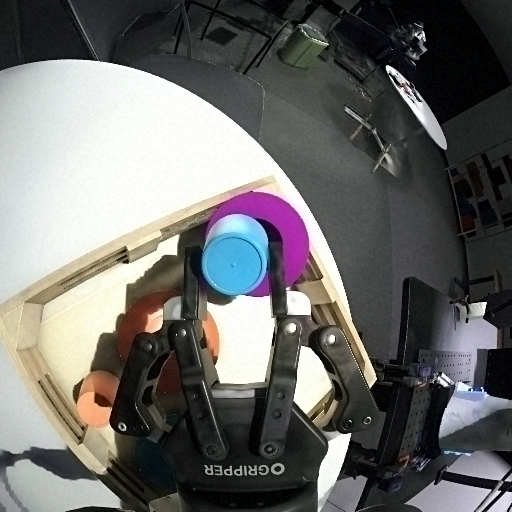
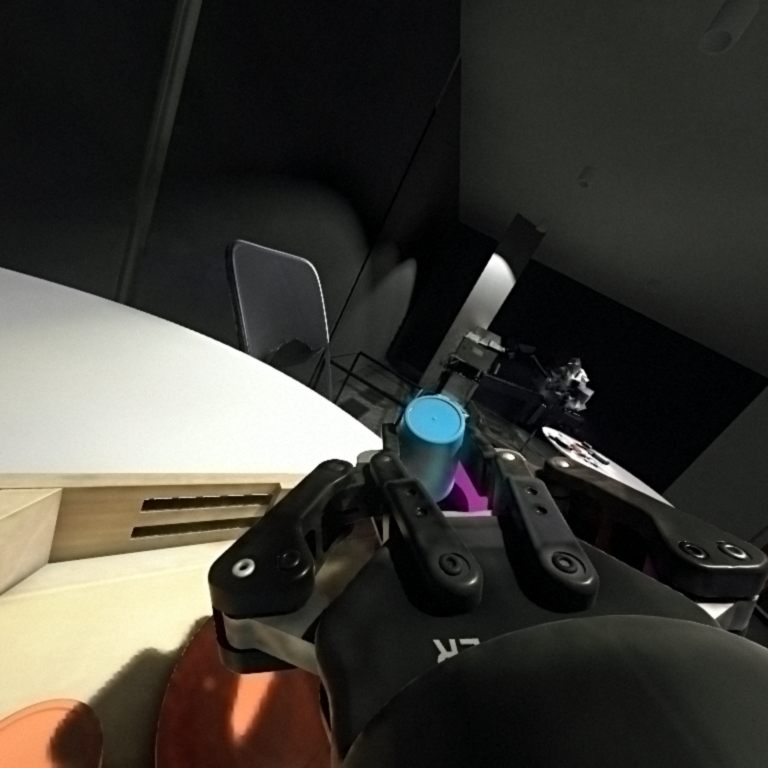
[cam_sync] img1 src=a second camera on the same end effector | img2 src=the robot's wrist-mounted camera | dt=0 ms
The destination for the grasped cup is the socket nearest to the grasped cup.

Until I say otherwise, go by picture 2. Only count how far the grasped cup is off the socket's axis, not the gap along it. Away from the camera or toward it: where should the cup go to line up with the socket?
Toward it
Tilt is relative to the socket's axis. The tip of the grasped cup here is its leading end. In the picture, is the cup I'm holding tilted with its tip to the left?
Yes
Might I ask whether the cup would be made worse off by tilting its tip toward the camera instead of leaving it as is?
No
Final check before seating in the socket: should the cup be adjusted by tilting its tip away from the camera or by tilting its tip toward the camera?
It should be adjusted by tilting its tip 3° toward the camera.
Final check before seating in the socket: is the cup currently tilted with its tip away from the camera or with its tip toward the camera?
It is tilted with its tip 3° away from the camera.
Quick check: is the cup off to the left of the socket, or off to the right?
It's off to the left.
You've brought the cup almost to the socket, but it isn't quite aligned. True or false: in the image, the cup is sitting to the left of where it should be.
True
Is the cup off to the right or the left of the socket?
It's off to the left.
